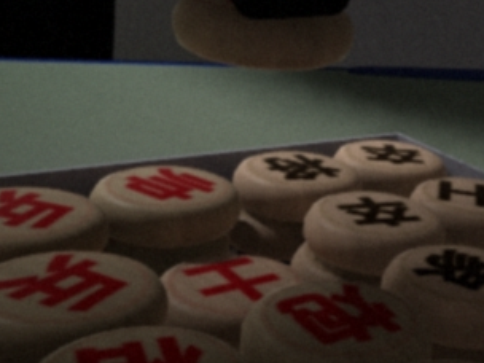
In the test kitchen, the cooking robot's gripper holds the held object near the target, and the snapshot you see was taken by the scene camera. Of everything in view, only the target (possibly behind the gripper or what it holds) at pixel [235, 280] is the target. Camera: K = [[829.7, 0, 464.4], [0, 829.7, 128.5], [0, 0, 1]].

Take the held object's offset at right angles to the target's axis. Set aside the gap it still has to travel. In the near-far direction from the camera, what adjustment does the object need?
Move it farther from the camera.

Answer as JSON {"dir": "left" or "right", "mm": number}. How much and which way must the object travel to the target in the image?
{"dir": "left", "mm": 1.4}

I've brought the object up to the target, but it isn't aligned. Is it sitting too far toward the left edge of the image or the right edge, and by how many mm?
The right edge, 1.4 mm

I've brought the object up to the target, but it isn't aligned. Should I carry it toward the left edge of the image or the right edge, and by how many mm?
The left edge, 1.4 mm
